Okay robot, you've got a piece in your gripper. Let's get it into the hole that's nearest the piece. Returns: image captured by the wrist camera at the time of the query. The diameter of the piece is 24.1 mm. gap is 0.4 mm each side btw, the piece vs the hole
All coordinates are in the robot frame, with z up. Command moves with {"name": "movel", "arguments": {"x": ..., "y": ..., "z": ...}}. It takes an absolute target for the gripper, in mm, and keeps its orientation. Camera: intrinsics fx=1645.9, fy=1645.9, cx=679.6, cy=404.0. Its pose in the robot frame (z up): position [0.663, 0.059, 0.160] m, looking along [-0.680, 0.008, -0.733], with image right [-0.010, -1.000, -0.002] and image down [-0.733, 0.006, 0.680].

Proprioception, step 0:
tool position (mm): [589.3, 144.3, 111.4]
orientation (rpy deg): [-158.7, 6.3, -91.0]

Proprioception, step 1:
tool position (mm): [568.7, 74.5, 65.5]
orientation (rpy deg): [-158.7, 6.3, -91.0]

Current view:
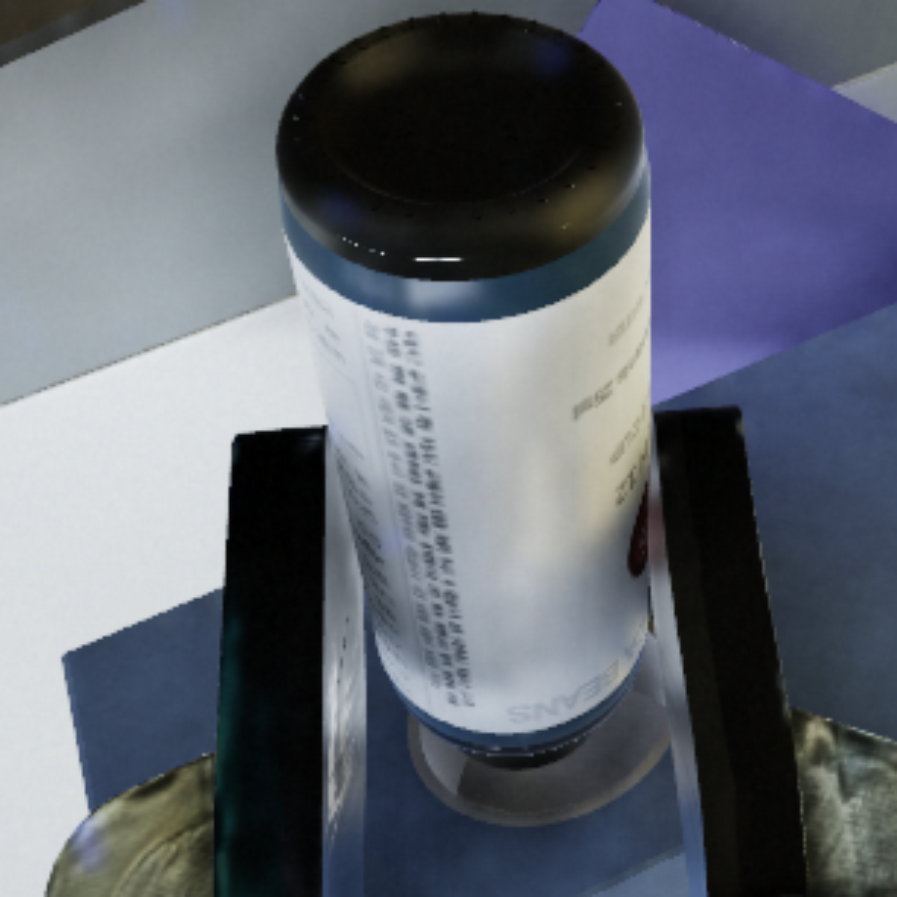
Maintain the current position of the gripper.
{"name": "movel", "arguments": {"x": 568.7, "y": 74.5, "z": 65.5}}
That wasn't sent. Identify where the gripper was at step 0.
[589.3, 144.3, 111.4]
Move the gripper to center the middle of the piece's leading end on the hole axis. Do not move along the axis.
{"name": "movel", "arguments": {"x": 569.0, "y": 72.9, "z": 64.4}}
